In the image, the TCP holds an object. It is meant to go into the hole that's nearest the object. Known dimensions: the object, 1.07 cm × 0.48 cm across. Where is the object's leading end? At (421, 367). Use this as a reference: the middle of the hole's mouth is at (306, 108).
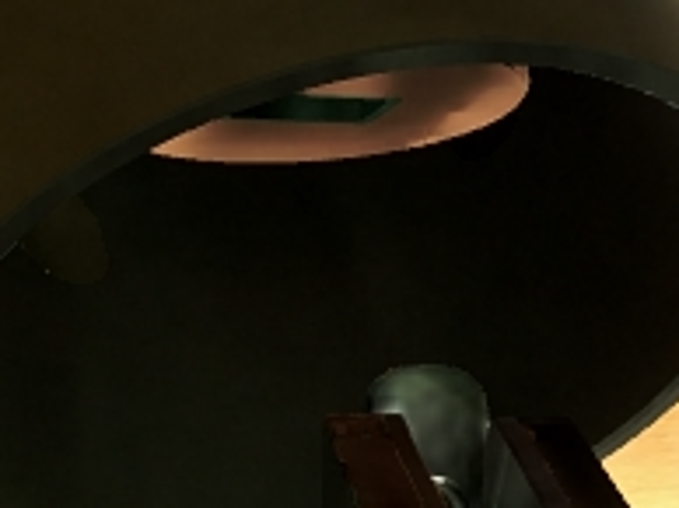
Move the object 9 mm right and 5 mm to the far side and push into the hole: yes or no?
No. That move goes the wrong way. Roll the object 12° clockwise, as seen from its tail end. Shift the object 9 mm left and 5 mm to the far side. Then guide it straight in.
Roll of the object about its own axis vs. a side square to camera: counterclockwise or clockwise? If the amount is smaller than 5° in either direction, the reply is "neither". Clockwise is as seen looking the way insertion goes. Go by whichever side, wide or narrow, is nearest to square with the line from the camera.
Clockwise
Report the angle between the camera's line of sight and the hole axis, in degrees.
74°
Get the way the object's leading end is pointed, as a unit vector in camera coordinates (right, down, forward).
[-0.02, -0.98, 0.22]
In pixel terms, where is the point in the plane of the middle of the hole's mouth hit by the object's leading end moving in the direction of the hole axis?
(400, 87)
